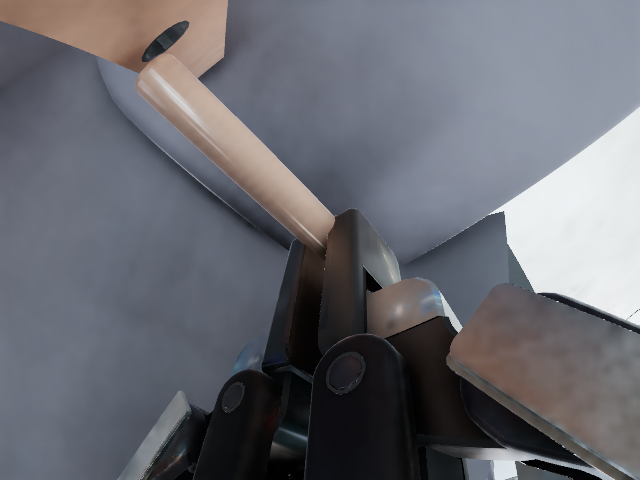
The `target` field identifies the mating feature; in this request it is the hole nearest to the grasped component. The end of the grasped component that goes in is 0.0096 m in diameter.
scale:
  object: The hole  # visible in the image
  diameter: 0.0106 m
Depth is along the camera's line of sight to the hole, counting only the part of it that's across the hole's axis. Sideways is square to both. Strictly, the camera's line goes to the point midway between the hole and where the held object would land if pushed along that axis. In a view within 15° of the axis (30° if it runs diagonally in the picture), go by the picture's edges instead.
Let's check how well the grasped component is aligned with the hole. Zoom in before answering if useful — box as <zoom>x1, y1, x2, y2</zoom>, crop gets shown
<zoom>0, 0, 260, 260</zoom>
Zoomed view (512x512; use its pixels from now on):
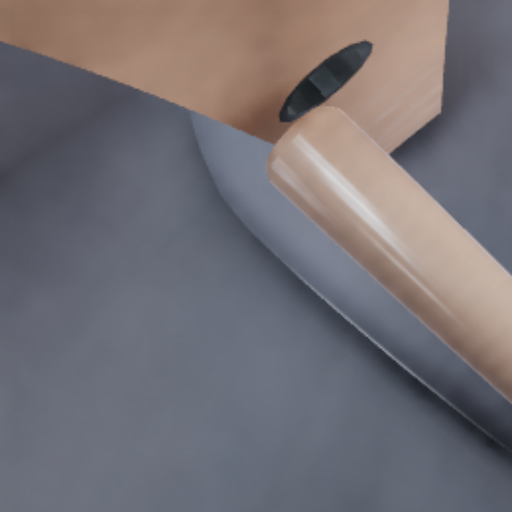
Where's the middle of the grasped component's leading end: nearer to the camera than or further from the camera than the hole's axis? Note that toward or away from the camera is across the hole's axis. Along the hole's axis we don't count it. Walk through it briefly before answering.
Leading end at [295, 136], hole at [325, 81]
Gap along the axis ≈ 4.8 mm
Pushed straight in, it lands at [266, 103]
Its miss has a component of 22.2 px nearer to the camera
Scale that way ≈ 2.8 px/mm
Offset = 22.2 / 2.8 = 7.9 mm
Answer: nearer
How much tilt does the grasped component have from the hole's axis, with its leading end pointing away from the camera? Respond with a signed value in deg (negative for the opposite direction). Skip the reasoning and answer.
-1
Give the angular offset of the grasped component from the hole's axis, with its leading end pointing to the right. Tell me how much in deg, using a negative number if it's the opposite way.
-5
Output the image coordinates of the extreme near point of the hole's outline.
[318, 69]
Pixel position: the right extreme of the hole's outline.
[364, 50]
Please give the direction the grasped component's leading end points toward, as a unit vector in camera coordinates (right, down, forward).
[-0.62, -0.58, -0.53]
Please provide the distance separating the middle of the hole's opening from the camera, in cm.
7.1 cm
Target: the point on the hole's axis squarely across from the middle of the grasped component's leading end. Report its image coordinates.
[351, 111]
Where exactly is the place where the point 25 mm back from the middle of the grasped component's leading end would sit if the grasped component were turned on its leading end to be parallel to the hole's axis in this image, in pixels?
[455, 318]
